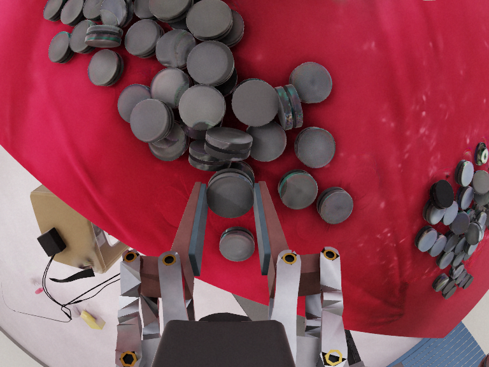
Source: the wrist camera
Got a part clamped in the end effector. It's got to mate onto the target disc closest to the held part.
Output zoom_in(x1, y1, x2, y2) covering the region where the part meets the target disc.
zoom_in(170, 140, 270, 240)
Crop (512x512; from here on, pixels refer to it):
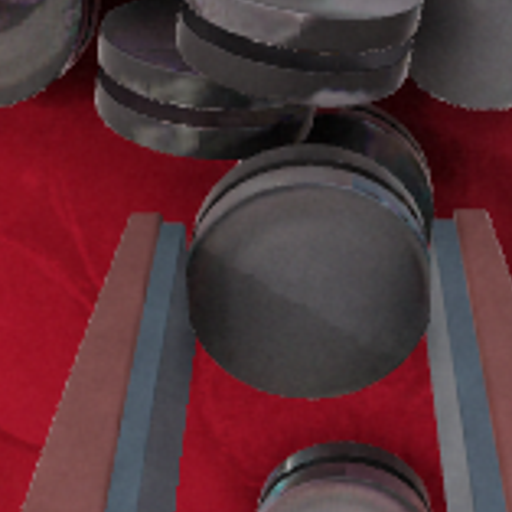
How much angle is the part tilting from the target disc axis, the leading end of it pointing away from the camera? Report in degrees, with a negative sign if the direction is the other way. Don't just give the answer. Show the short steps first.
Leading end at (309, 251)
10 mm back along its center line: (309, 286)
If it were straight, that would be at (304, 278)
The difference has a component of 7.7 px further from the camera
At about 6.98 px/mm, that's 7.7 / 6.98 = 1.1 mm
Its back end leans asin(1.1 / 10) = 6° that way, so its leading end points nearer to the camera
Answer: -6
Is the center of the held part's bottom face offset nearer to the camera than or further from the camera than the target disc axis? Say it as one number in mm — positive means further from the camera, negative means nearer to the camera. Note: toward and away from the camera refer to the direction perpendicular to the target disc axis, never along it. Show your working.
Leading end at (309, 251), target disc at (329, 216)
Gap along the axis ≈ 20.0 mm
Pushed straight on, it lands at (316, 206)
Its miss has a component of 7.9 px nearer to the camera
Scale that way ≈ 6.02 px/mm
Offset = 7.9 / 6.02 = 1.3 mm
Answer: -1.3
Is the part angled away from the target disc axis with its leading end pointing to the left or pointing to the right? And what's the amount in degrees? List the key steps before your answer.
Leading end at (309, 251)
10 mm back along its center line: (309, 286)
If it were straight, that would be at (304, 278)
The difference has a component of 5.5 px to the right
At about 7.56 px/mm, that's 5.5 / 7.56 = 0.7 mm
Its back end leans asin(0.7 / 10) = 4° that way, so its leading end points to the left
Answer: left, 4 deg
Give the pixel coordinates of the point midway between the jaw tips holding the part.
(309, 284)
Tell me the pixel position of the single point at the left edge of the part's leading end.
(191, 238)
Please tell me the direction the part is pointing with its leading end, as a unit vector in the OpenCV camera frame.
[-0.06, -0.44, 0.90]
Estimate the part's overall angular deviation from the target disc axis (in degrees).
8 deg
